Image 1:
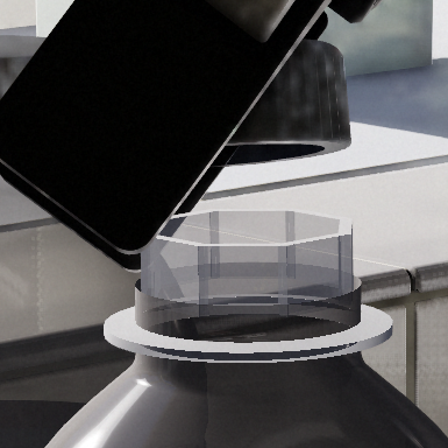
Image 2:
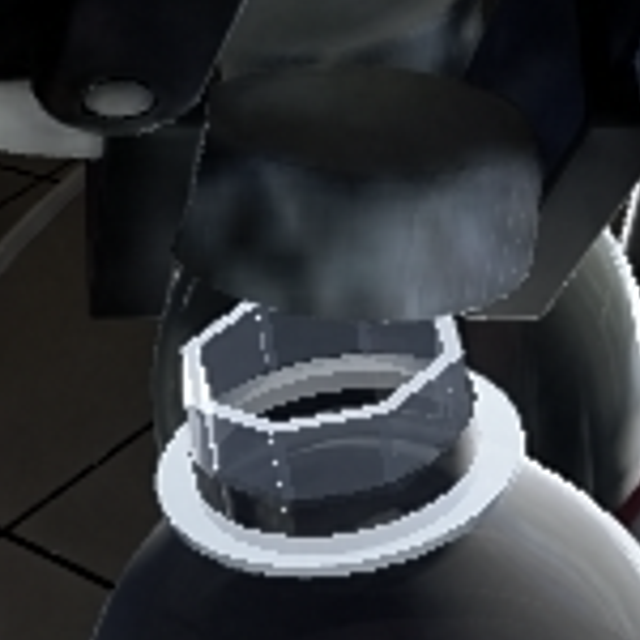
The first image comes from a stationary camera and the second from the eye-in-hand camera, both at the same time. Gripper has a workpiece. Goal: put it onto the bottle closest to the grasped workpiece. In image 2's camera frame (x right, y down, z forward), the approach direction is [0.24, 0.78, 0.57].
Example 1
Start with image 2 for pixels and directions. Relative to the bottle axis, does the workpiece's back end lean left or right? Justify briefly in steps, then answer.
Bottom at x=346, y=247
10 mm back along its center line: x=359, y=131
If it were straight, that would be at x=329, y=138
The difference has a component of 30.8 px right
At about 12.74 px/mm, that's 30.8 / 12.74 = 2.4 mm
Its back end leans asin(2.4 / 10) = 14° that way, so its bottom points left
So: right

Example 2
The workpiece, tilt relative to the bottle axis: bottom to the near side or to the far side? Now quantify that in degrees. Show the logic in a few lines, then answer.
If it were straight, the workpiece would be seen about 62° from end-on
It's seen about 67° from end-on
Its back end leans 67 - 62 = 5° to the far side, so its bottom points to the near side
So: 5° to the near side

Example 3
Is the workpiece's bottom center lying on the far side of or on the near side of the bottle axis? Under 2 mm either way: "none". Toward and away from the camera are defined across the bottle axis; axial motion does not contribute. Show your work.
Image 2: bottom at x=346, y=247, bottle at x=316, y=349
Image 1: bottom at x=217, y=156, bottle at x=247, y=226
Let g be the gap along the axis, d the offset away from image 2's camera, and s the offset to the right in image 2
s ≈ 3.7 mm
In image 2 it looks 7.9 mm out along the axis: 0.85 g + 0.52 d - 0.01 s = 7.9
In image 1 it looks -3.3 mm across the axis (right is positive): -1.0 d + 0.06 s = -3.3
Solving: g = 7.2 mm, d = 3.5 mm
So: far side
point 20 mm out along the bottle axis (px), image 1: x=245, y=45
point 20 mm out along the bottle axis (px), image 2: x=279, y=133
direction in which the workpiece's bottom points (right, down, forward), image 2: [0.00, 0.84, 0.54]
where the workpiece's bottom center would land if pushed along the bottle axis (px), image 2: x=357, y=320
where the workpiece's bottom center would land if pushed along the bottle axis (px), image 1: x=217, y=220

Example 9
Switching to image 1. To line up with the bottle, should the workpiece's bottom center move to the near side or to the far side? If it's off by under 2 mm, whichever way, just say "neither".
near side

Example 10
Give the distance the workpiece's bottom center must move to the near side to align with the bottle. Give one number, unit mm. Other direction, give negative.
3.9
